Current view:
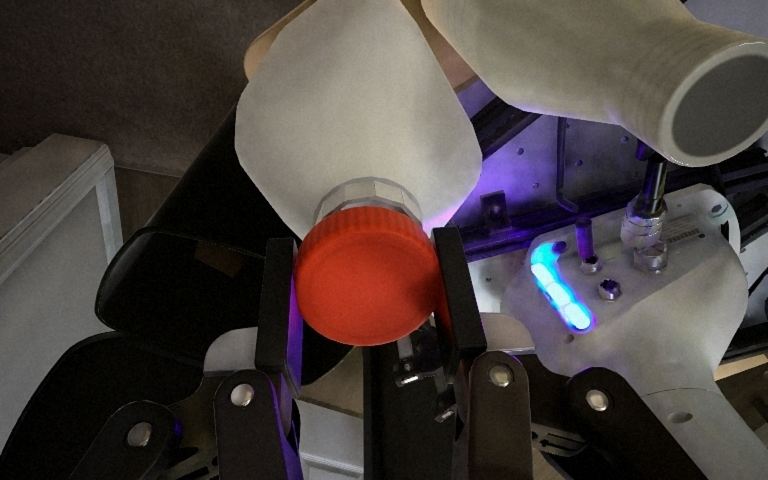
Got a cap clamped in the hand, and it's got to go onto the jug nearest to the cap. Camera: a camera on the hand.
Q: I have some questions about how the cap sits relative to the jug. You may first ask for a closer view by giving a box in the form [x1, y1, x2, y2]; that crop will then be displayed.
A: [220, 150, 470, 400]
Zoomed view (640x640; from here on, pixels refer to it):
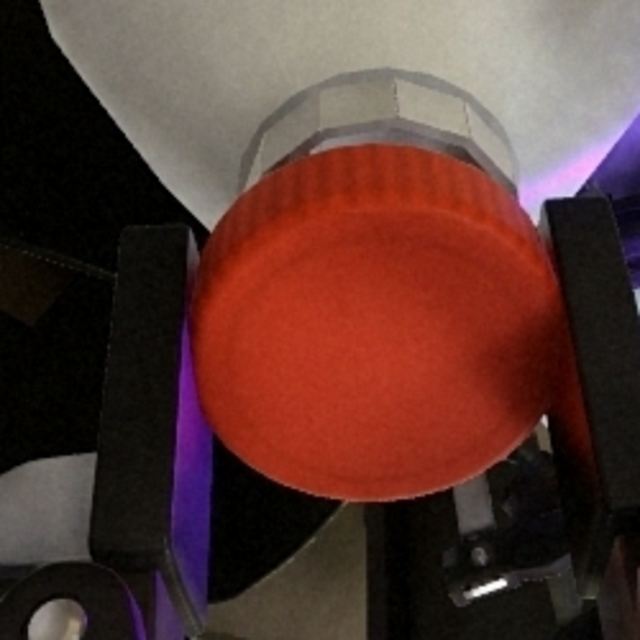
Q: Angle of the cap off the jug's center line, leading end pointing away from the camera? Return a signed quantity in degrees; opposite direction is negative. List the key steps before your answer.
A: If it were straight, the cap would be seen about 39° from end-on
It's seen about 34° from end-on
Its rear end leans 39 - 34 = 5° nearer to the camera, so its leading end points further from the camera
So: 5
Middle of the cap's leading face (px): (374, 296)
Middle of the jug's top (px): (385, 241)
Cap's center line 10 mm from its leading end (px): (378, 349)
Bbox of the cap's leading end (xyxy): [196, 138, 548, 430]
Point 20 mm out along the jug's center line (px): (393, 353)
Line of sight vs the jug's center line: 37°
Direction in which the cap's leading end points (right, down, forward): [-0.08, -0.51, 0.86]
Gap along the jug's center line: 10.3 mm
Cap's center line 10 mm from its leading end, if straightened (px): (377, 356)
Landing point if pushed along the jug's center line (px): (371, 242)
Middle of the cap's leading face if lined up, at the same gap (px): (388, 295)
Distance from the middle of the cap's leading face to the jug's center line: 1.6 mm
